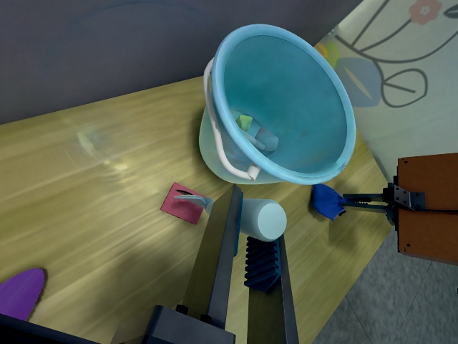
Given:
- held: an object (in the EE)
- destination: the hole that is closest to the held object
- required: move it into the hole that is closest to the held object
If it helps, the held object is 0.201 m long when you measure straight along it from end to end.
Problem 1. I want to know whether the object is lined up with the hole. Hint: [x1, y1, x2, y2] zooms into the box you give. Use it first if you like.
[140, 160, 240, 260]
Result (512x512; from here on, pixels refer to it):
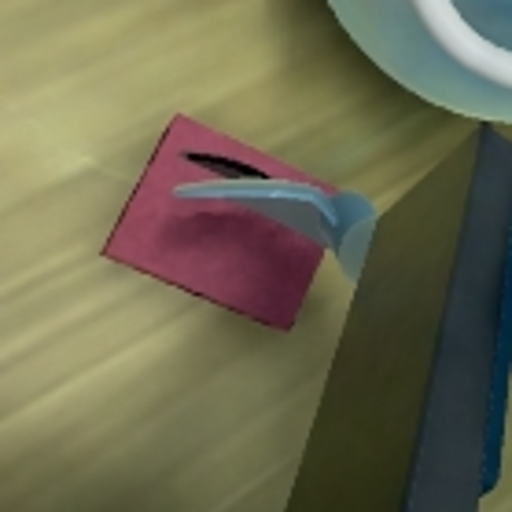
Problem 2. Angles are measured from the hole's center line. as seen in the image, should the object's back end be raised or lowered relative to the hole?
it should be raised.
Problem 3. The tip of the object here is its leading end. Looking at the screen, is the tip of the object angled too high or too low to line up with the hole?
Too high
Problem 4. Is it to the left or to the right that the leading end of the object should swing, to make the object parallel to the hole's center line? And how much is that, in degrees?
right, 1°
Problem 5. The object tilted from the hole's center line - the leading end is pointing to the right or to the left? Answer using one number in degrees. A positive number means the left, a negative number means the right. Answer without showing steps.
1
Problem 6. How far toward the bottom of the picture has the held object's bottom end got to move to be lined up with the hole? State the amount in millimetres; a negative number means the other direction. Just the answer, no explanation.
-14
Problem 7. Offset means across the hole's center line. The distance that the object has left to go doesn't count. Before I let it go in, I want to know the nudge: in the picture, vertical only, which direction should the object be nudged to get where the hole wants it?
Up
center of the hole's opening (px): (247,176)
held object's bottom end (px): (267,214)
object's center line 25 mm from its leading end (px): (287,216)
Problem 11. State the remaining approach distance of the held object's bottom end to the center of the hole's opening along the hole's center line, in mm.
Hard to tell when looking along the axis: about 7 to 40 mm. A side view would help.
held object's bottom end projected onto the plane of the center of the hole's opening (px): (251,219)
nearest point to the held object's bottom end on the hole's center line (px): (264,167)
